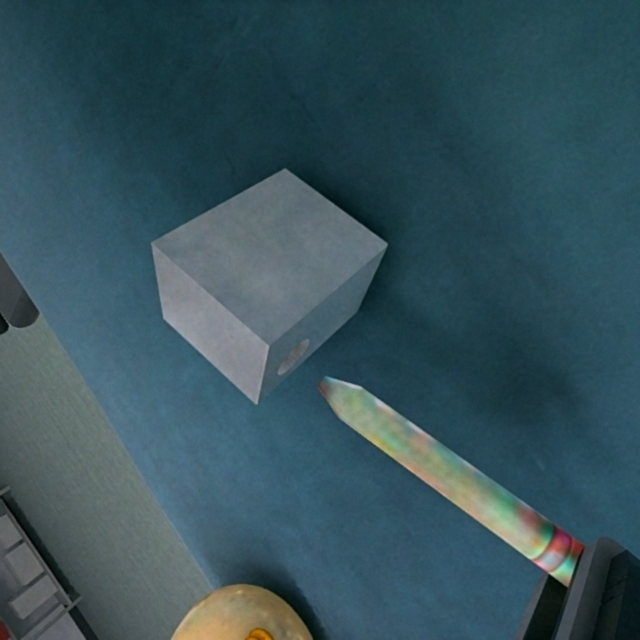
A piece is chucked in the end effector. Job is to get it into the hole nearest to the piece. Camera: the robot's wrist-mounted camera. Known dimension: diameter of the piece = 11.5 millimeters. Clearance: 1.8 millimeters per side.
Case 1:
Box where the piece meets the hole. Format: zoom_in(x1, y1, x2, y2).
zoom_in(220, 340, 440, 560)
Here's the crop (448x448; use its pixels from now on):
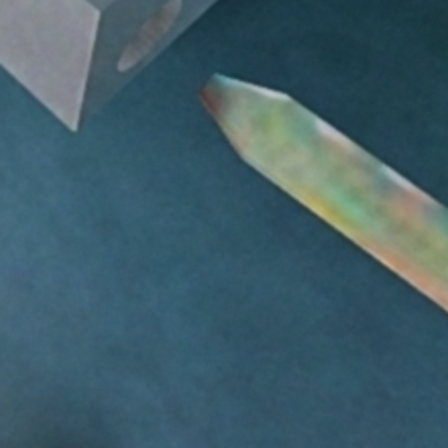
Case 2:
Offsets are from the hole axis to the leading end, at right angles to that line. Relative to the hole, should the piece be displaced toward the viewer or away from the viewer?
Away from the viewer
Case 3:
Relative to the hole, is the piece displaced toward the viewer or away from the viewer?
Toward the viewer
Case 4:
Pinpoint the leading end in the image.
(206, 84)
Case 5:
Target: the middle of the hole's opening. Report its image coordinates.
(150, 34)
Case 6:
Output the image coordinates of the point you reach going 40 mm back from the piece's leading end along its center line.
(432, 248)
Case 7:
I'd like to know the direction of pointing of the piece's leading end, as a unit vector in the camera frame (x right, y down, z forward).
[-0.80, -0.55, 0.25]
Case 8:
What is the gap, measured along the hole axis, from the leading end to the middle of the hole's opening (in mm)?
12.8 mm
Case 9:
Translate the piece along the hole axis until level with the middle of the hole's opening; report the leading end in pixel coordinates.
(144, 30)
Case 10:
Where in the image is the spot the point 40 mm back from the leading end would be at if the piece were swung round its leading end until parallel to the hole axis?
(417, 268)
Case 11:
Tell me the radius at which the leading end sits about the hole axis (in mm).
4.5 mm
